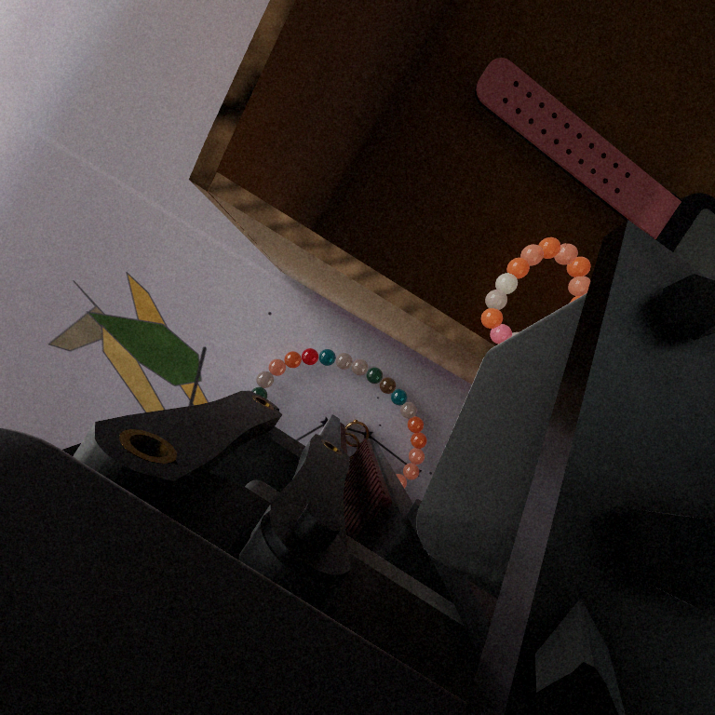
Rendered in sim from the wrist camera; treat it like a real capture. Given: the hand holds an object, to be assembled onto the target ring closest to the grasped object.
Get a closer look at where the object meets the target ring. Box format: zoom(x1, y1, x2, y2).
zoom(300, 390, 400, 490)
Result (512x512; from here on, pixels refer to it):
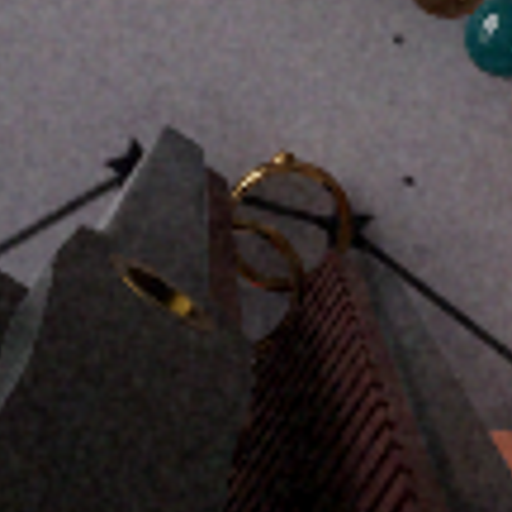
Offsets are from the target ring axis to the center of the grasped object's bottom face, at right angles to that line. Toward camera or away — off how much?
2.9 mm away from the camera.
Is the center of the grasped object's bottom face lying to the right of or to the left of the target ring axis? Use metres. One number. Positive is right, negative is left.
-0.0054
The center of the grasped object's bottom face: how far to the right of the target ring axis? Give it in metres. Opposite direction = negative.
-0.0054
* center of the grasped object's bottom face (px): (239, 286)
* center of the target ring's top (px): (287, 225)
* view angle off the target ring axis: 18 deg
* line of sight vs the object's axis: 13 deg
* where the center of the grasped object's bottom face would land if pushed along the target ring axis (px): (236, 267)
